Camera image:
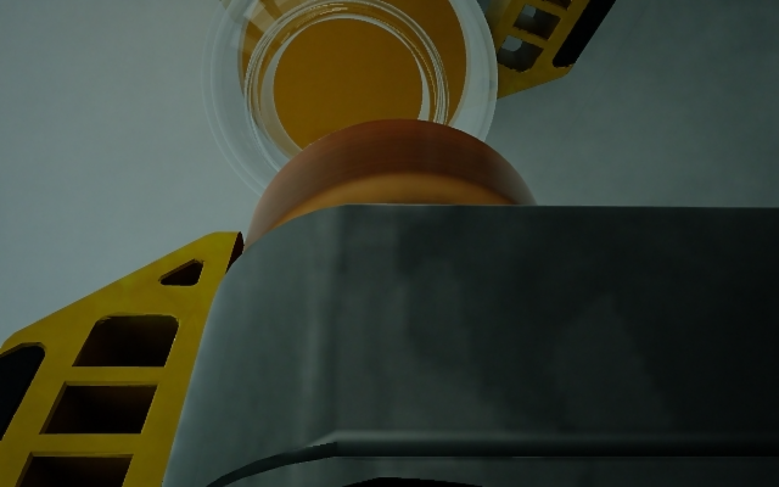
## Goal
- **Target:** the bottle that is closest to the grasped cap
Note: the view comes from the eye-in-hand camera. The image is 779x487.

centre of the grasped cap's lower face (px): [396, 258]
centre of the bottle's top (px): [344, 106]
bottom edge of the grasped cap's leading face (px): [394, 381]
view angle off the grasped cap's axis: 27°
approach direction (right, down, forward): [-0.02, -0.29, 0.96]
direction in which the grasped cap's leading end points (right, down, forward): [-0.04, -0.44, 0.90]
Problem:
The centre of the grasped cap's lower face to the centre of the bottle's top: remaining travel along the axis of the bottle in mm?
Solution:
Unclear when looking along the axis: probably 3 to 19 mm. A look from the side would help.
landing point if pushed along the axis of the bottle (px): [393, 233]
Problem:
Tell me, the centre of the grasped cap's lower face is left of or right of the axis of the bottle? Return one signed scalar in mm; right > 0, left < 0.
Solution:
+8.7
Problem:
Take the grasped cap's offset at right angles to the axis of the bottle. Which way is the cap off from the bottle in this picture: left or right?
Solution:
right
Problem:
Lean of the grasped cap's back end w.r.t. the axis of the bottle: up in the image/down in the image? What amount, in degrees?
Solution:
9° down
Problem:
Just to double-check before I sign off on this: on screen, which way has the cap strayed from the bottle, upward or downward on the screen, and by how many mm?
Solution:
Downward, 23.3 mm
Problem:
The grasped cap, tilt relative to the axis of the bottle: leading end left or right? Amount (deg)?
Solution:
1° left
